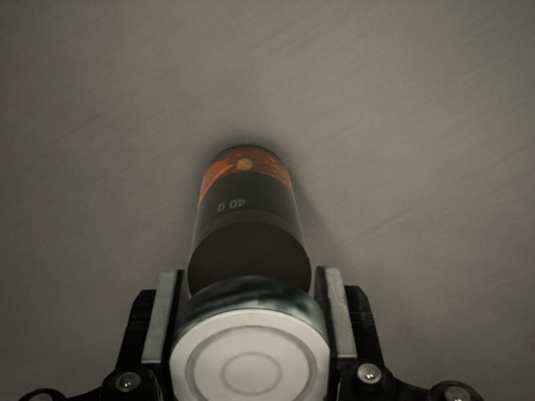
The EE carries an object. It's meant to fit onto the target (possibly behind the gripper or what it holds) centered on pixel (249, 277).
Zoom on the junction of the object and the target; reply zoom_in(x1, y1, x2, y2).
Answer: zoom_in(100, 111, 390, 401)
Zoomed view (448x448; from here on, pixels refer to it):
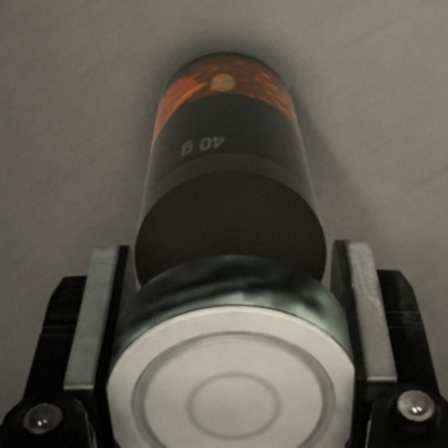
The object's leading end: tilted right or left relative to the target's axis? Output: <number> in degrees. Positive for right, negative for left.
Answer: 1
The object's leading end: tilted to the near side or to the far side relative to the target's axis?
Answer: near side
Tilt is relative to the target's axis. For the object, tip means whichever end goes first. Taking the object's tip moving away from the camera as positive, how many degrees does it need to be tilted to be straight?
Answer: 8°
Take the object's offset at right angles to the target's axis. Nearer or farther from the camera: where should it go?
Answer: farther
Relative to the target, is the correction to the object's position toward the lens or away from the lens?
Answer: Away from the lens
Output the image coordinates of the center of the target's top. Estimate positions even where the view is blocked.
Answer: (231, 258)
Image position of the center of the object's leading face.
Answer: (232, 350)
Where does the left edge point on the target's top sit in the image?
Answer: (133, 261)
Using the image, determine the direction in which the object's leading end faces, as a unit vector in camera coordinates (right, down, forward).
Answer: [-0.03, -0.51, 0.86]
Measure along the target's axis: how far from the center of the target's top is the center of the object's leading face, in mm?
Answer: 37.3 mm
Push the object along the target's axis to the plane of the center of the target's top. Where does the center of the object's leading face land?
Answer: (229, 243)
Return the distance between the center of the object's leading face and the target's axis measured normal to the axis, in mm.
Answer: 3.5
